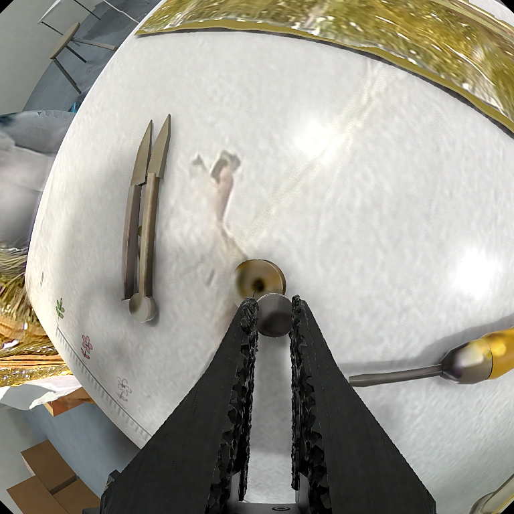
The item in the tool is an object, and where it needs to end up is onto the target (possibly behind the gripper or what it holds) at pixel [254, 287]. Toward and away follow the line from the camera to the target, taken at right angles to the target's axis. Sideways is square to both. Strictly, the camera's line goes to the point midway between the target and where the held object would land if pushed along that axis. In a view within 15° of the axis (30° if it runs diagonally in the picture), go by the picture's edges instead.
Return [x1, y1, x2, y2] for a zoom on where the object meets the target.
[180, 230, 340, 390]
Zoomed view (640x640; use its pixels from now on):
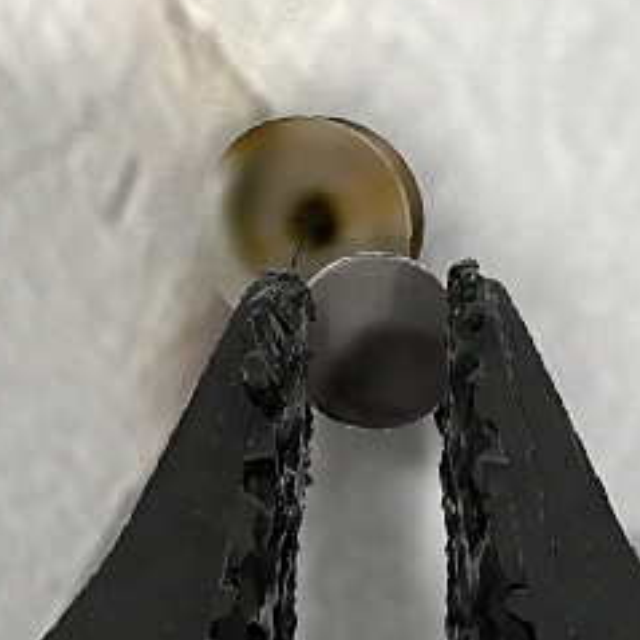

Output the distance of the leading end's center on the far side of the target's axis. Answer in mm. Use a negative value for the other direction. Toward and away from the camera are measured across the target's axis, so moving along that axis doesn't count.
-3.1

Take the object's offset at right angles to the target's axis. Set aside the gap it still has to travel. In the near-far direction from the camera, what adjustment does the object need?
Move it farther from the camera.

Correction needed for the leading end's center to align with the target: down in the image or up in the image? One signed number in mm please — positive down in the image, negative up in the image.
-13.4

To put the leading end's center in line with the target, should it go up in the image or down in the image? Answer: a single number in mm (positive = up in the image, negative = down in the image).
13.4

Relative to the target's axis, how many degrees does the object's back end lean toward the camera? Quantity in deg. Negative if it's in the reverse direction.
12
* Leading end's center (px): [375, 337]
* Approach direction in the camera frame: [0.30, 0.01, 0.95]
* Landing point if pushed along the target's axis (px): [388, 325]
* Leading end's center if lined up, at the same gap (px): [281, 234]
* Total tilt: 14 degrees
